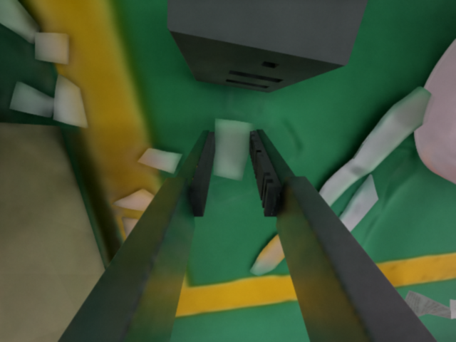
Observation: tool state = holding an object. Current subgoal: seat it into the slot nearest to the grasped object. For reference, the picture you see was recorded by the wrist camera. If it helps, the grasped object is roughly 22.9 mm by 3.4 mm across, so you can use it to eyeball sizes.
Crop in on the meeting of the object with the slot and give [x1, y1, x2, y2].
[140, 10, 330, 200]
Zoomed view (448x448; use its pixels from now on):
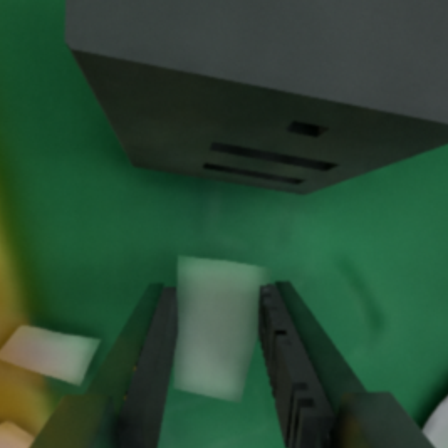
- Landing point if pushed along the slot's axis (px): (241, 152)
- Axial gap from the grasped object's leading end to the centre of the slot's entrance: 23.4 mm
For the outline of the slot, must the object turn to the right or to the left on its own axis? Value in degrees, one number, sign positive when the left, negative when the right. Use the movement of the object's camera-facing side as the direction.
-11
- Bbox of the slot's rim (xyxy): [209, 142, 337, 170]
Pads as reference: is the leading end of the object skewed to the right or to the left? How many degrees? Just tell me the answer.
Right, 9 degrees
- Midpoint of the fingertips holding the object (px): (219, 307)
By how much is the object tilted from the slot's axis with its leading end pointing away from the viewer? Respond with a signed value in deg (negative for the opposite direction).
4
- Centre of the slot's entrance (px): (273, 157)
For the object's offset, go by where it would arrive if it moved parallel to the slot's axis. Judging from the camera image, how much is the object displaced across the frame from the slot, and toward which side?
7.2 mm toward the left
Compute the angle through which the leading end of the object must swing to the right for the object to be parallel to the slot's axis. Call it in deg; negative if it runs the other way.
0
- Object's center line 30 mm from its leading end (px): (208, 379)
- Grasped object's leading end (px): (225, 260)
